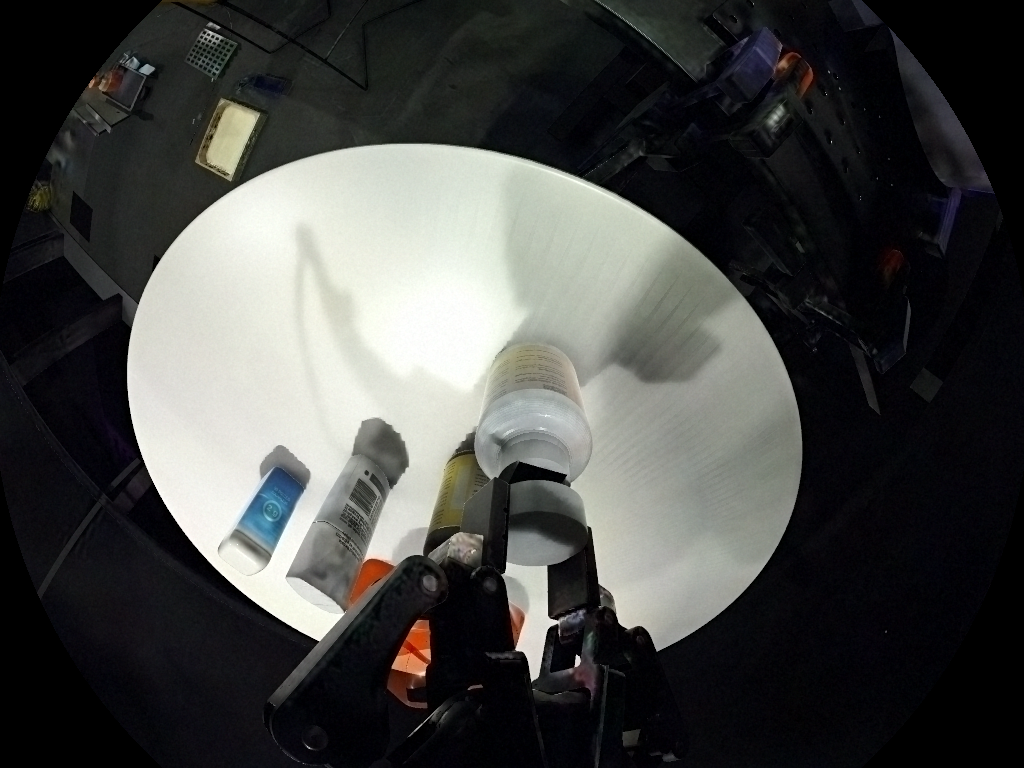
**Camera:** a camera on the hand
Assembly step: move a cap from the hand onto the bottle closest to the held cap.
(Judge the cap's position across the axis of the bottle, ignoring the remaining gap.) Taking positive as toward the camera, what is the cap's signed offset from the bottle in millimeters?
-3 mm
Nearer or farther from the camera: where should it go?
nearer
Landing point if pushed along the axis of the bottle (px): [535, 491]
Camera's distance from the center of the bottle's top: 15.1 cm
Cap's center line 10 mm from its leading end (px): [535, 532]
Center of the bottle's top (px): [534, 485]
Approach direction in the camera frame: [0.04, -0.48, 0.88]
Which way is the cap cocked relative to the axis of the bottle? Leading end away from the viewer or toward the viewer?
Toward
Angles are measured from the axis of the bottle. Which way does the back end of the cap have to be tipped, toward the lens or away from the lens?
Toward the lens
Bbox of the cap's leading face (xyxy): [486, 480, 584, 538]
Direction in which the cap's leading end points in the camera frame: [0.03, -0.53, 0.85]
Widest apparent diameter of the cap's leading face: 98 px
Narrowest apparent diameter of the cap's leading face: 58 px
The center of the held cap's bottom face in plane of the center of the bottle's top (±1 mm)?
No
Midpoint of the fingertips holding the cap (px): [530, 514]
